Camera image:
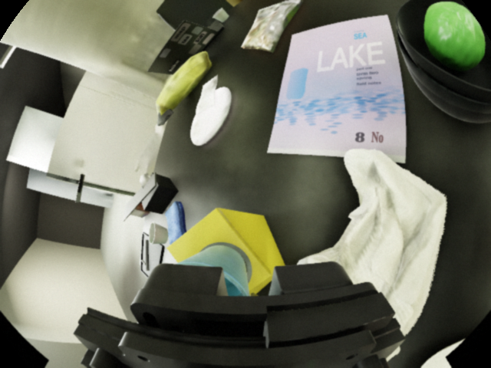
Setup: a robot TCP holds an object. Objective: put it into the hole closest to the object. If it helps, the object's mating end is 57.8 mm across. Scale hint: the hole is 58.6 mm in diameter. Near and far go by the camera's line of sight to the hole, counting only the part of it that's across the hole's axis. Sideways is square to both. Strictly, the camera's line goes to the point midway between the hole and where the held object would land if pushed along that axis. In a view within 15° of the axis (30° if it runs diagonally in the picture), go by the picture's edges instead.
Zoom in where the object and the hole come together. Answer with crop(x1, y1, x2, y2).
crop(160, 220, 270, 330)
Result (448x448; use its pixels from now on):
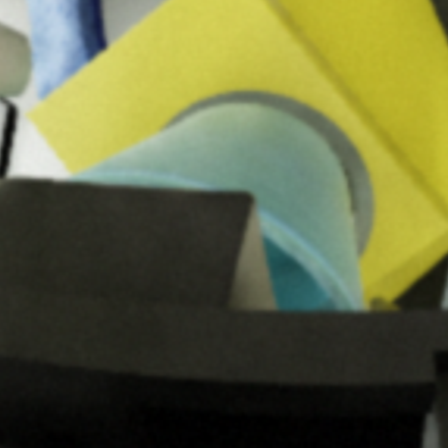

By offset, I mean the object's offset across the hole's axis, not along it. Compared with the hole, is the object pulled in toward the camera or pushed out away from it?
Pulled in

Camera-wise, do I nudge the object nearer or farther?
farther

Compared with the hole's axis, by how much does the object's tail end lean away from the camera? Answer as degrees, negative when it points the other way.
+6

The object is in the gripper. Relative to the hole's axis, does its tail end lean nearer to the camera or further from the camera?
further

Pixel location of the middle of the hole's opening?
(253, 205)

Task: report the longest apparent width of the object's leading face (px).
198 px

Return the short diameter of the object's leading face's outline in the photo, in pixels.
171 px

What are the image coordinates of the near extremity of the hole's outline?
(298, 121)

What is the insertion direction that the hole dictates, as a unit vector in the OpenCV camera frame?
[0.05, 0.10, 0.99]

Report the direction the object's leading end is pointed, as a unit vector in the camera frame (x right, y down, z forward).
[0.10, 0.00, 1.00]

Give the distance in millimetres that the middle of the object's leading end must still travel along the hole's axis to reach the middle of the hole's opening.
Hard to tell at this size: probably 0 to 16 mm. A closer look would help.

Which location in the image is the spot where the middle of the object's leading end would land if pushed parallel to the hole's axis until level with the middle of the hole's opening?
(257, 181)
